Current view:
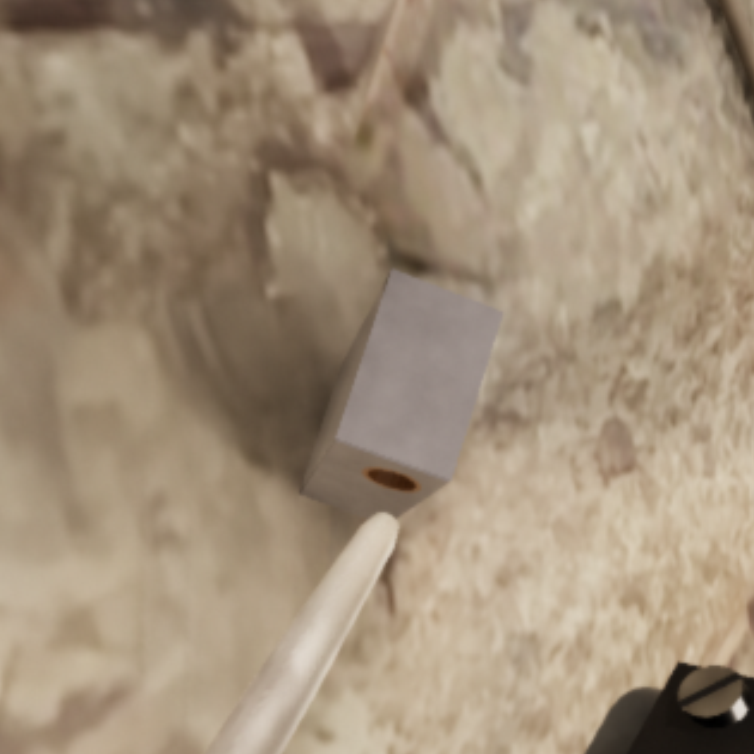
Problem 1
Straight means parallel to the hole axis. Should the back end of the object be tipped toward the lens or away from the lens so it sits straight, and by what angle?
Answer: Away from the lens, 9°
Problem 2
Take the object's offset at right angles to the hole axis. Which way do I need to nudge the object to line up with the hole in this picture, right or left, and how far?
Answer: Left, 2.1 mm
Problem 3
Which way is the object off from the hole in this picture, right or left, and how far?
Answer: Right, 2.1 mm
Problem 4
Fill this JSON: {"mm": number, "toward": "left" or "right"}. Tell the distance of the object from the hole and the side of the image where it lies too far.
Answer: {"mm": 2.1, "toward": "right"}
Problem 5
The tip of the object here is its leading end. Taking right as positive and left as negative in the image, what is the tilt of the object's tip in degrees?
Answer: 13°
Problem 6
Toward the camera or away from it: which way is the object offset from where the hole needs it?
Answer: Toward
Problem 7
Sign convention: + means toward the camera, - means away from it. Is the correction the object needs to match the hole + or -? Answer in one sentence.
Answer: The correction is -.
